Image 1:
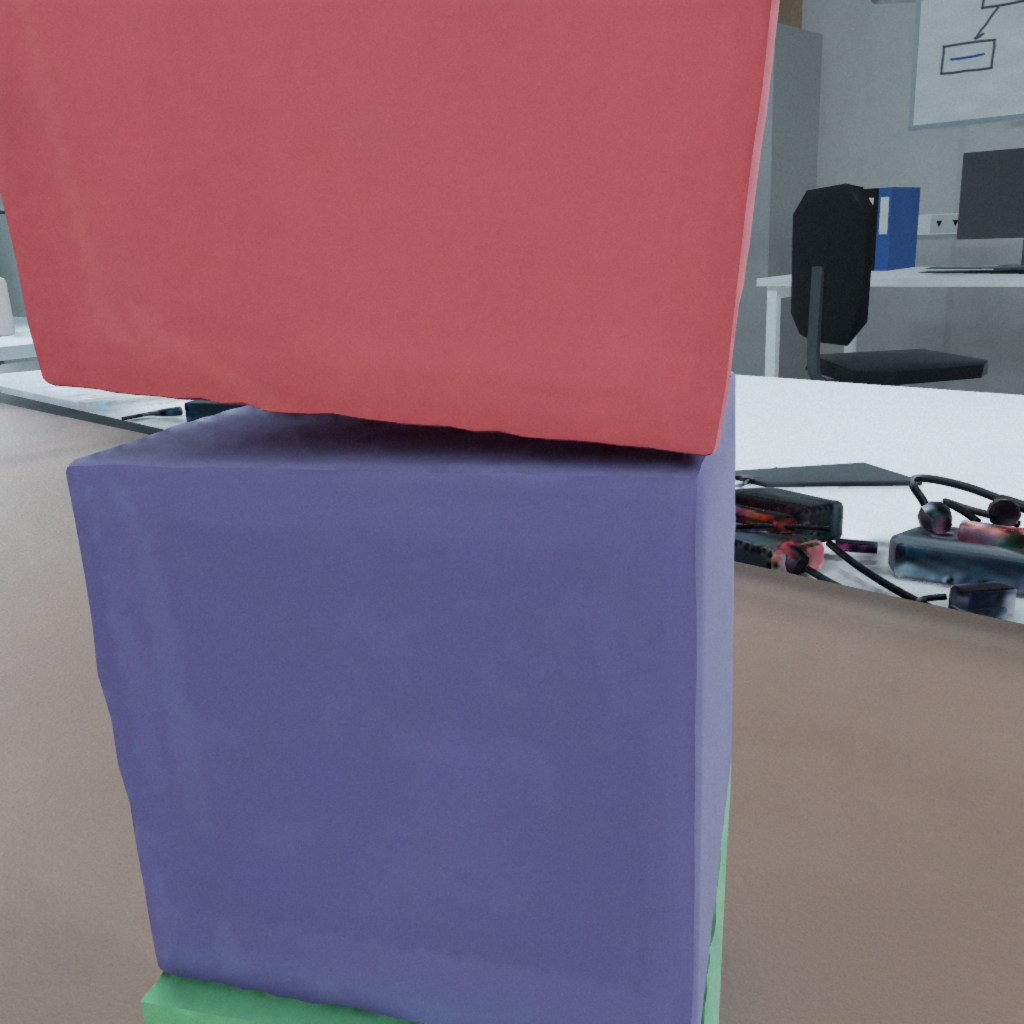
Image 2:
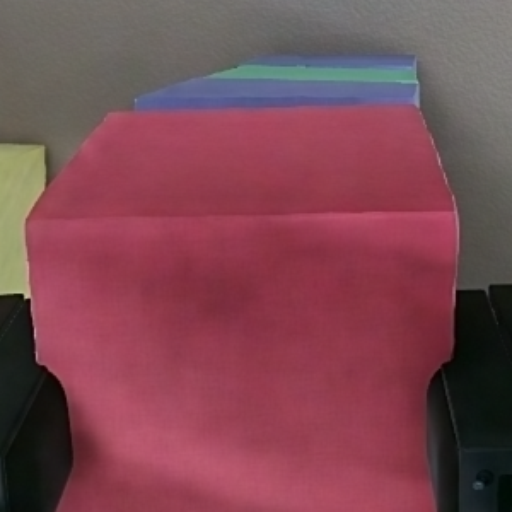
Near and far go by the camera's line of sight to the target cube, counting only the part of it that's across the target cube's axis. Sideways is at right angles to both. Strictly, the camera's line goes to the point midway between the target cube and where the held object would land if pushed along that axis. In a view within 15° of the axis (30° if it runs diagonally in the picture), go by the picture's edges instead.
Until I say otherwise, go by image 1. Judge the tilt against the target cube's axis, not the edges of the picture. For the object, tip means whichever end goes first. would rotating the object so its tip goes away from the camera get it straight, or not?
no
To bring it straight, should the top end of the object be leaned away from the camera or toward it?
Lean it 10.3 degrees away from the camera.
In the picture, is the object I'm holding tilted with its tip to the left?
Yes
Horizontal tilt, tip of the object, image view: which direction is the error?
Left
